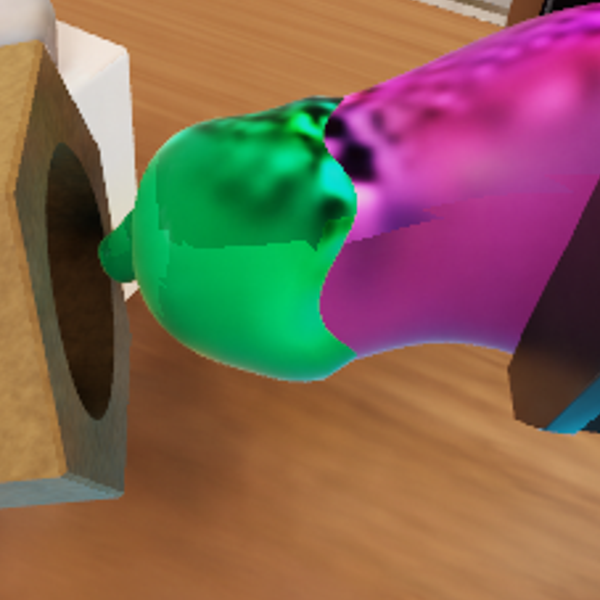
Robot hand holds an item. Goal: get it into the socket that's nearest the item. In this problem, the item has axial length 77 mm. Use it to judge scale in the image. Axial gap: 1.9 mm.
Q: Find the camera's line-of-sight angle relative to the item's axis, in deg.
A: 79°

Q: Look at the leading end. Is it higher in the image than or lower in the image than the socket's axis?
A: Higher

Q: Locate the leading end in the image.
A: [100, 256]

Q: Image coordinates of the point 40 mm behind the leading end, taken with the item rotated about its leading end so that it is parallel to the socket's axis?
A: [507, 200]

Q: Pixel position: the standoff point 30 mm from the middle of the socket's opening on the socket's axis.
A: [382, 241]

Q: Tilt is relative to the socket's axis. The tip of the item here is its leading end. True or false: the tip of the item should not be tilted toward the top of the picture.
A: True

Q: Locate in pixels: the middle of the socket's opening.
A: [86, 281]

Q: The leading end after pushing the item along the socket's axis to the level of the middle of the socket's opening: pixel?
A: [82, 259]

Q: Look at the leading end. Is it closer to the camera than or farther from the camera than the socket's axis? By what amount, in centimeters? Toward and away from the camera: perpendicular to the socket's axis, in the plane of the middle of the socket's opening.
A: 0.0 cm

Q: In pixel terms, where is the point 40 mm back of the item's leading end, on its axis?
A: [510, 228]

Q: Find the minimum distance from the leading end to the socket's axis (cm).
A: 0.2 cm
